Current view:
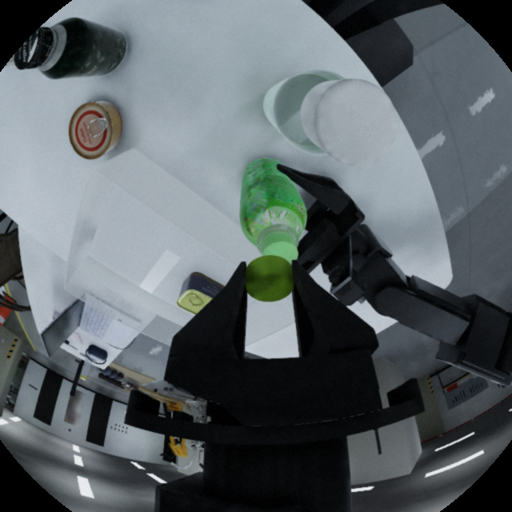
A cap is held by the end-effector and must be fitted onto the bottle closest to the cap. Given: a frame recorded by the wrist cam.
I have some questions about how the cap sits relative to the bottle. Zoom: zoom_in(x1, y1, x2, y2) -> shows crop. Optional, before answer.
zoom_in(220, 220, 320, 320)
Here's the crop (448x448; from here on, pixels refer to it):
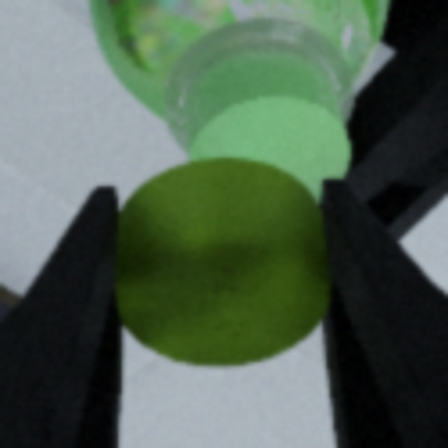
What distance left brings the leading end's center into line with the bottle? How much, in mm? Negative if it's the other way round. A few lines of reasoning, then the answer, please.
Leading end at (219, 235), bottle at (270, 162)
Gap along the axis ≈ 15.4 mm
Pushed straight on, it lands at (213, 164)
Its miss has a component of 56.8 px left
Scale that way ≈ 6.37 px/mm
Offset = 56.8 / 6.37 = 8.9 mm
=> -8.9
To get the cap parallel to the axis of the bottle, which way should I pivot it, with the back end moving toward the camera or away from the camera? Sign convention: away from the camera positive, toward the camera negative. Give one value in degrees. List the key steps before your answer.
If it were straight, the cap would be seen about 46° from end-on
It's seen about 47° from end-on
Its back end leans 47 - 46 = 1° away from the camera, so its leading end points toward the camera
=> -1
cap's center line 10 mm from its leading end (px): (223, 287)
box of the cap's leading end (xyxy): [115, 157, 323, 301]
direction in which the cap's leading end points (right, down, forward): [-0.01, -0.67, 0.74]
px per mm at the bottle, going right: 6.4
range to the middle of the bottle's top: 15.3 cm
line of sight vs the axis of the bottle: 42°
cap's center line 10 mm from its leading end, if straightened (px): (224, 286)
